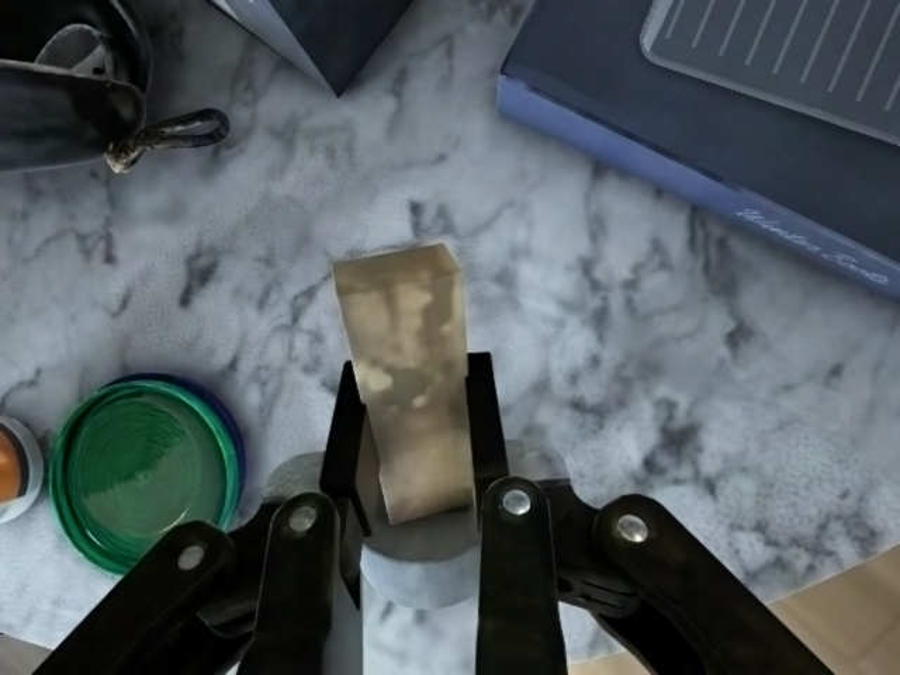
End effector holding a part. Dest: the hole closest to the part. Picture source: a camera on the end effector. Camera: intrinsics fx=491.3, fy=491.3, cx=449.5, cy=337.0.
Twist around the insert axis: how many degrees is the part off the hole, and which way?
19°, counterclockwise
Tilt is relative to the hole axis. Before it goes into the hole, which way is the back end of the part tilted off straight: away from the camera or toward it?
The back end is tilted 5° toward the camera.
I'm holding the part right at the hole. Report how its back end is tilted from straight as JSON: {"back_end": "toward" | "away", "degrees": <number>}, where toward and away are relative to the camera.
{"back_end": "toward", "degrees": 5}
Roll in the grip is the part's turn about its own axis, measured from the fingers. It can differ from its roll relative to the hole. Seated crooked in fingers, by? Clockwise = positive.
-14°
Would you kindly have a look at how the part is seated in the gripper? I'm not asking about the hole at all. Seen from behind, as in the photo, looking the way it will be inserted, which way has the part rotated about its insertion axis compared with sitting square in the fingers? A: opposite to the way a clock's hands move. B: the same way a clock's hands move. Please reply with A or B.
A
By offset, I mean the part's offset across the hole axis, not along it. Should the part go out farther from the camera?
Yes
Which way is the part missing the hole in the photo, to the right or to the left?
It's missing it to the right.
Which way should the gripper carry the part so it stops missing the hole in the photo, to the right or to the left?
It should carry it to the left.
